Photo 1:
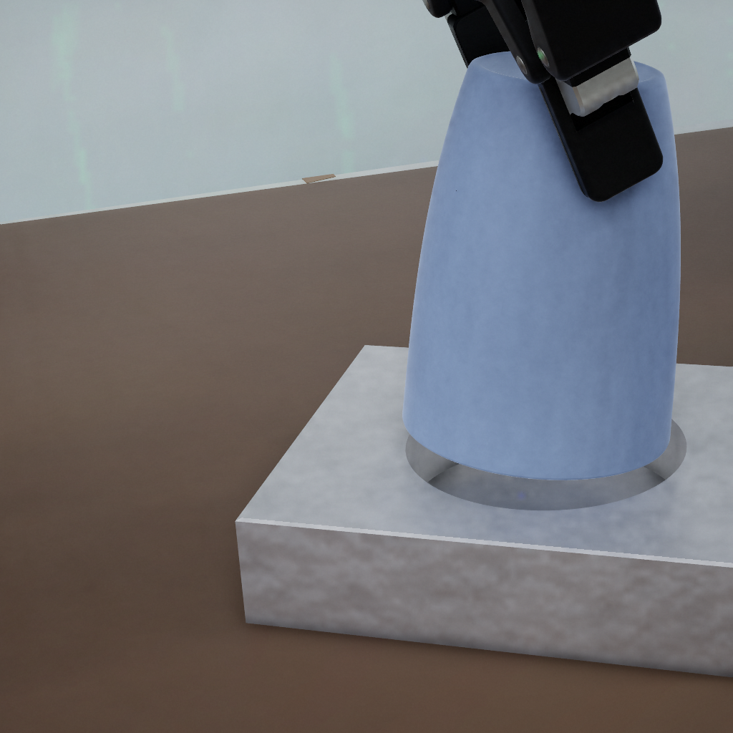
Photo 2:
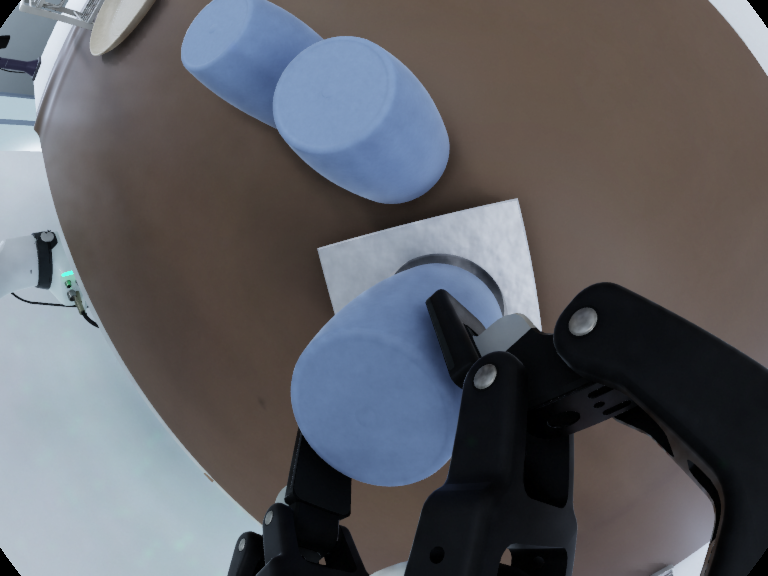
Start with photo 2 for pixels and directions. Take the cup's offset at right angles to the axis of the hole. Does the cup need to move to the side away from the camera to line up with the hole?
No
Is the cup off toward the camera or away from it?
away
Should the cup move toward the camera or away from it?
toward
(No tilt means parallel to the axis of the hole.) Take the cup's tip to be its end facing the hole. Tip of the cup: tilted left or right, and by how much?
Right by 6°
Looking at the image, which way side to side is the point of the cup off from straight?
Right
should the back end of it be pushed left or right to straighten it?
right
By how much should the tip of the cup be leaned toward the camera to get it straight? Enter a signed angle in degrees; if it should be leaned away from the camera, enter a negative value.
2°
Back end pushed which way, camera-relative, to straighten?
Away from the camera.
